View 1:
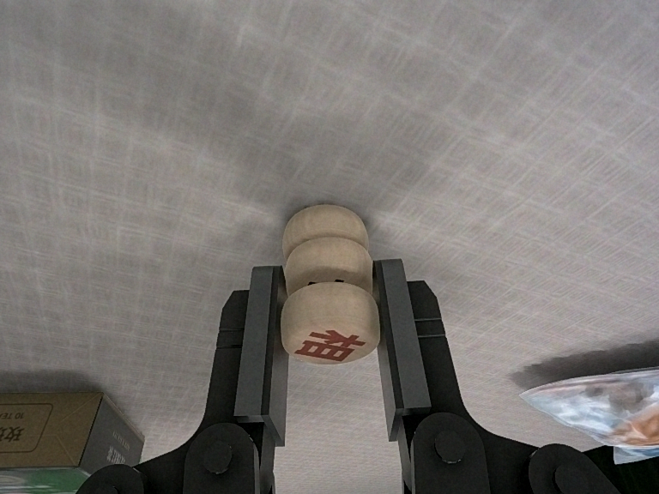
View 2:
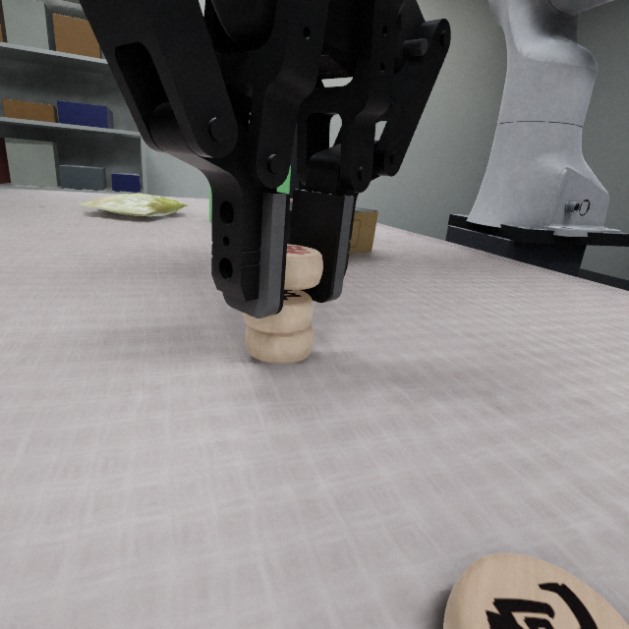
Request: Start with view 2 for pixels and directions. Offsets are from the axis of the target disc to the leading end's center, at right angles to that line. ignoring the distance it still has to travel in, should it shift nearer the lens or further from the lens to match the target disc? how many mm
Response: further from the lens, 2 mm
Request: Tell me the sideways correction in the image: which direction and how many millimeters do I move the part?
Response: Left, 2 mm
